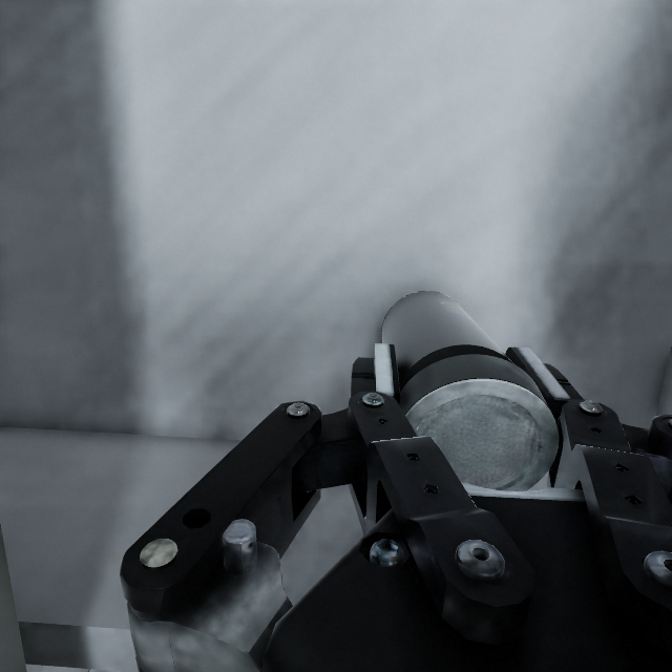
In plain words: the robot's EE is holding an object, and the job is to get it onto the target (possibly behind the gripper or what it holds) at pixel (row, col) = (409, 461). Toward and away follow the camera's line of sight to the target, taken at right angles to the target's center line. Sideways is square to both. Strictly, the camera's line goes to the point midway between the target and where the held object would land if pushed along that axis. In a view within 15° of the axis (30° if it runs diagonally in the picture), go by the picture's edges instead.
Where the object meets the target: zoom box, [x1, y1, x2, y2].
[280, 280, 570, 570]
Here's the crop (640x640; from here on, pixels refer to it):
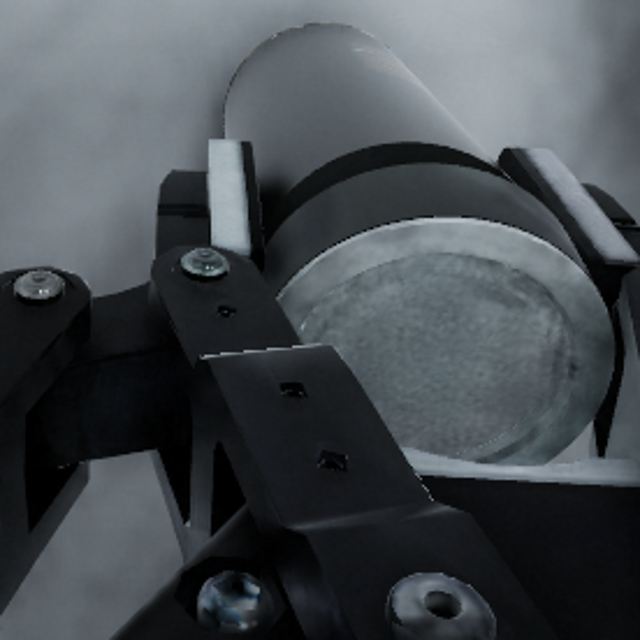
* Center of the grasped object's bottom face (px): (411, 305)
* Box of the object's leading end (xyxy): [248, 164, 580, 429]
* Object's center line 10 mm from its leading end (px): (425, 355)
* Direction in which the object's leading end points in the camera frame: [0.07, -0.44, 0.89]
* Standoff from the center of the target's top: 10.8 mm
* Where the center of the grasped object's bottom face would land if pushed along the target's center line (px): (395, 270)

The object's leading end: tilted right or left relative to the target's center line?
Right

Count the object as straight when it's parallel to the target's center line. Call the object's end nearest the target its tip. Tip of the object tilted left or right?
Right

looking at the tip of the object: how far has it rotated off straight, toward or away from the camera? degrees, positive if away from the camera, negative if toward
-10°

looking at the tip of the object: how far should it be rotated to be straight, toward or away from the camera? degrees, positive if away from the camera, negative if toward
+10°
